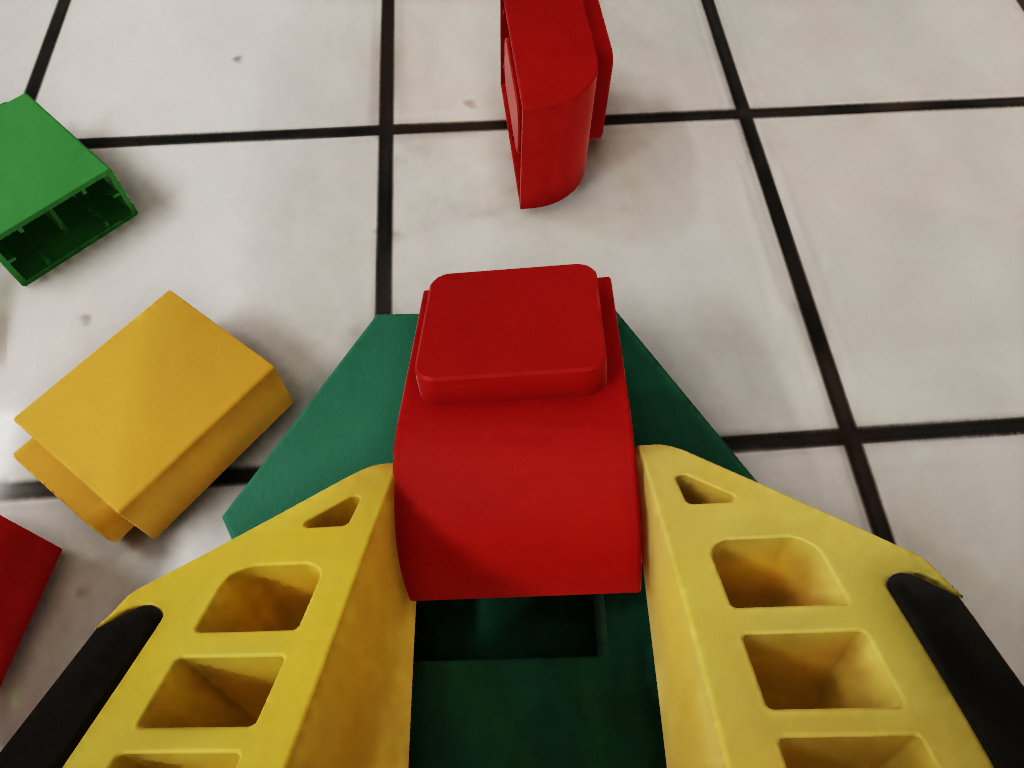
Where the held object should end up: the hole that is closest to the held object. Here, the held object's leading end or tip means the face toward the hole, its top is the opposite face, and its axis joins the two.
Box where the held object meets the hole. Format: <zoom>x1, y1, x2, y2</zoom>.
<zoom>160, 238, 690, 768</zoom>
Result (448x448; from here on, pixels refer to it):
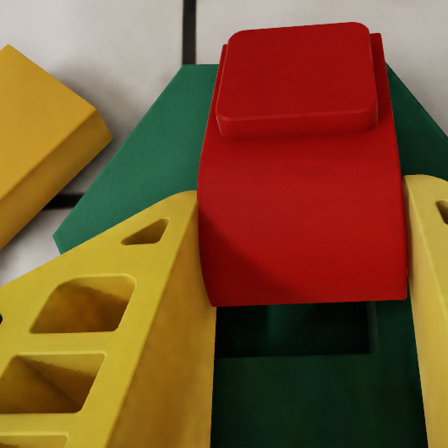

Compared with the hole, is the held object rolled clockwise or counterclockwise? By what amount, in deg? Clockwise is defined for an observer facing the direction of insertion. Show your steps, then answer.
Across its leading end, its midline runs from (226,197) to (392,188)
Matched to the hole, that would run from (226,199) to (392,186)
So it's rolled about 2° clockwise
Answer: Clockwise, 2°

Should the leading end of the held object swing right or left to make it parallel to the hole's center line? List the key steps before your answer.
Leading end at (308,193)
20 mm back along its center line: (298,113)
If it were straight, that would be at (311,145)
The difference has a component of 14.3 px left
At about 6.04 px/mm, that's 14.3 / 6.04 = 2.4 mm
Its top leans asin(2.4 / 20) = 7° that way, so its leading end points right
Answer: Left

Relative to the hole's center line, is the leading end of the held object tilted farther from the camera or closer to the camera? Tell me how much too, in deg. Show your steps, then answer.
Leading end at (308,193)
20 mm back along its center line: (298,113)
If it were straight, that would be at (311,145)
The difference has a component of 35.4 px farther from the camera
At about 5.3 px/mm, that's 35.4 / 5.3 = 6.7 mm
Its top leans asin(6.7 / 20) = 20° that way, so its leading end points closer to the camera
Answer: Closer, 20°

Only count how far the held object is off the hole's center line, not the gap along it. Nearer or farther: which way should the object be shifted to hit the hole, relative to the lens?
Nearer

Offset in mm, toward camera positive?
-3.3 mm

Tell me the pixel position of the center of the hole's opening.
(288,229)

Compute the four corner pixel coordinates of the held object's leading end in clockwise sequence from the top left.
(238,116), (382,107), (407,299), (210,307)

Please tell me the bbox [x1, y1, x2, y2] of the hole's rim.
[201, 122, 379, 358]

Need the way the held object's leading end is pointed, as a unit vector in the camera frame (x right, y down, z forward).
[0.10, 0.75, 0.65]

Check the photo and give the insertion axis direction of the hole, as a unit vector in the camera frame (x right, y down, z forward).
[-0.01, 0.49, 0.87]

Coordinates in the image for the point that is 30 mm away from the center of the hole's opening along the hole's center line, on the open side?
(287,166)

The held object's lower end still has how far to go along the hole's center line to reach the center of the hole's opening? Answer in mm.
11.3 mm

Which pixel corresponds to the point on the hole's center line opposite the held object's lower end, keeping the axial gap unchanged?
(287,208)

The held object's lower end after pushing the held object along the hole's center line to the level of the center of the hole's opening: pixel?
(307,214)
